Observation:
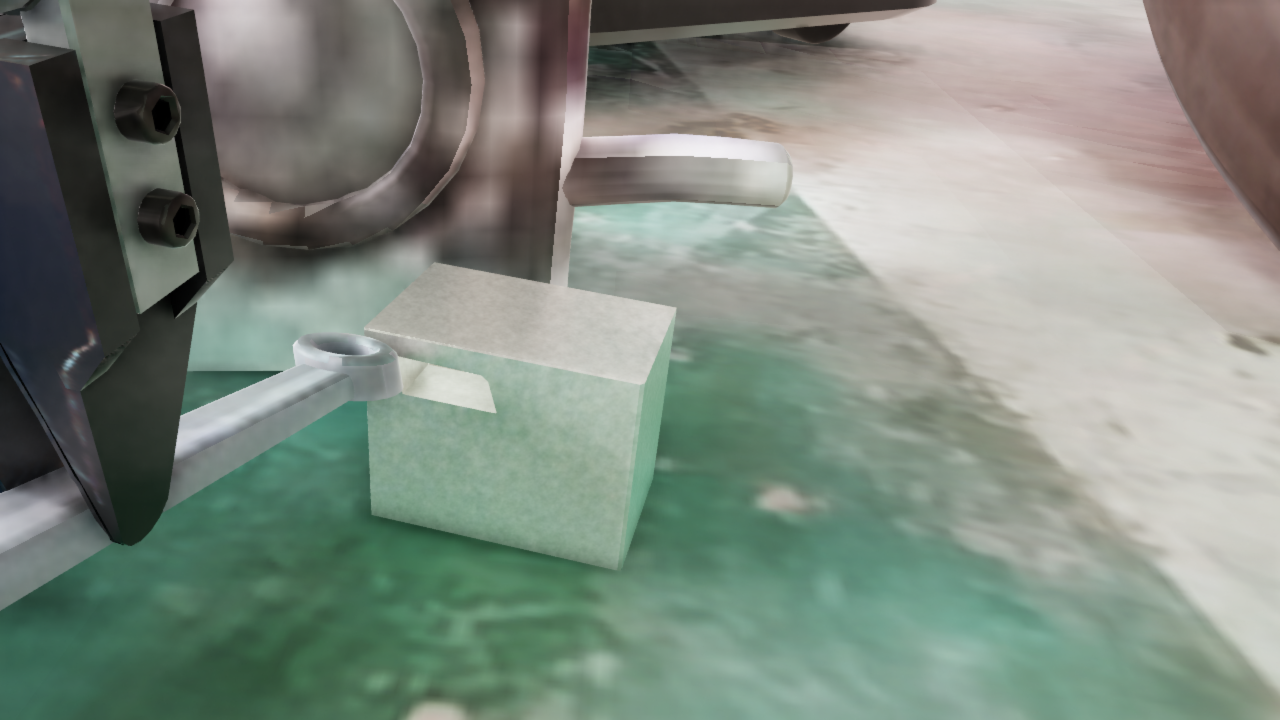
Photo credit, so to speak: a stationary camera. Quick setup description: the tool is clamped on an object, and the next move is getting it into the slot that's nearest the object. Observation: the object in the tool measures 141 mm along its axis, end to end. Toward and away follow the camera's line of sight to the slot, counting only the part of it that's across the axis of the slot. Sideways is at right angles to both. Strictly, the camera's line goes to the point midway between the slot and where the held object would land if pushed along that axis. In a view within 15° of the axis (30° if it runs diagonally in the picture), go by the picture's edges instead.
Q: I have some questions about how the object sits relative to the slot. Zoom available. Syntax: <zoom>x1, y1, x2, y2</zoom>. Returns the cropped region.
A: <zoom>140, 210, 550, 620</zoom>
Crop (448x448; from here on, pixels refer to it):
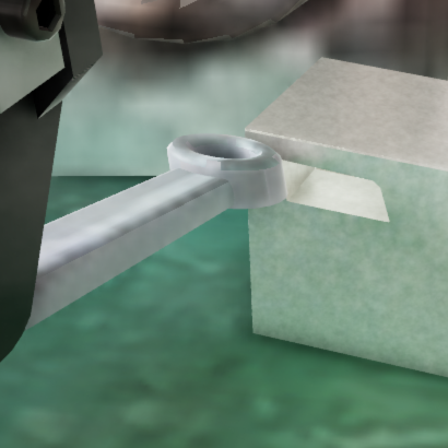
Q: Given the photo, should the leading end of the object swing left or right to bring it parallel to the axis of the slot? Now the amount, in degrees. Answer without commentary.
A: Left, 8 deg
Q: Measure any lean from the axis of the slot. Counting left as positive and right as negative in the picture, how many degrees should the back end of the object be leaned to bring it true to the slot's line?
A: -8°
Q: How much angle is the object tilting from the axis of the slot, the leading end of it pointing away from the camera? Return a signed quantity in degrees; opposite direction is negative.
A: 12
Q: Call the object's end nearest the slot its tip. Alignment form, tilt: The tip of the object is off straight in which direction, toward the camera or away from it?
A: The tip is off straight by 12° away from the camera.
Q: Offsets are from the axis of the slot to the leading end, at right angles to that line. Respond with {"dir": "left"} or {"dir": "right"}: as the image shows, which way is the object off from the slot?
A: {"dir": "left"}
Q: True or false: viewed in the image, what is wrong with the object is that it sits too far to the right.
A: False
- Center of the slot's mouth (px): [333, 190]
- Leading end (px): [251, 155]
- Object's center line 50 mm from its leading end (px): [76, 240]
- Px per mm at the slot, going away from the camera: 4.5
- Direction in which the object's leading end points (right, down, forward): [0.18, -0.23, 0.96]
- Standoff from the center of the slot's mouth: 2 mm
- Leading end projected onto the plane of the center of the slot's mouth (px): [256, 150]
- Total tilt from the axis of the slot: 14 deg
